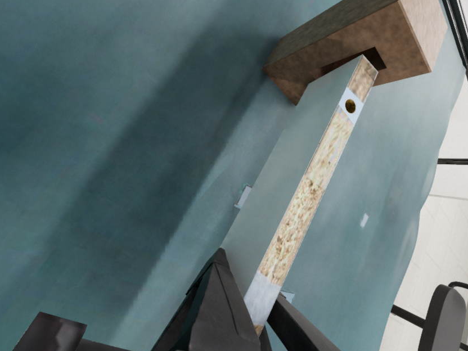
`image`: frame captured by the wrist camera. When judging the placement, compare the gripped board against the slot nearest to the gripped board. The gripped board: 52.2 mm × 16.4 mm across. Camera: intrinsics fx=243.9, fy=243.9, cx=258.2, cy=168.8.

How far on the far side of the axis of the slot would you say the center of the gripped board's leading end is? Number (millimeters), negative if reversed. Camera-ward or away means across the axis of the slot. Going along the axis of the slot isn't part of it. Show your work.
Leading end at (339, 78), slot at (344, 70)
Gap along the axis ≈ 6.9 mm
Pushed straight in, it lands at (342, 71)
Its miss has a component of 2.0 px away from the camera
Scale that way ≈ 1.07 px/mm
Offset = 2.0 / 1.07 = 1.9 mm
Final answer: 1.9

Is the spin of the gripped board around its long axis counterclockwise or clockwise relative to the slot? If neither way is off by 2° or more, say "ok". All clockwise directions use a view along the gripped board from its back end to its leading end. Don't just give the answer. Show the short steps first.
Across its leading end, its midline runs from (331, 70) to (346, 86)
Matched to the slot, that would run from (333, 70) to (345, 86)
So it's rolled about 9° counterclockwise
Final answer: counterclockwise

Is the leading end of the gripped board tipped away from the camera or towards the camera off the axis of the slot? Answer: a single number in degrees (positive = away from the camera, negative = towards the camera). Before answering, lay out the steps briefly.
Leading end at (339, 78)
50 mm back along its center line: (310, 135)
If it were straight, that would be at (311, 135)
The difference has a component of 0.6 px away from the camera
At about 0.74 px/mm, that's 0.6 / 0.74 = 0.8 mm
Its back end leans asin(0.8 / 50) = 1° that way, so its leading end points towards the camera
Final answer: -1
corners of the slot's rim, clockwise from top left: (309, 71), (374, 46), (386, 68), (321, 87)
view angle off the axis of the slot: 46°
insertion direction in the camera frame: [0.46, -0.84, 0.28]
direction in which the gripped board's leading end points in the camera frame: [0.46, -0.85, 0.26]
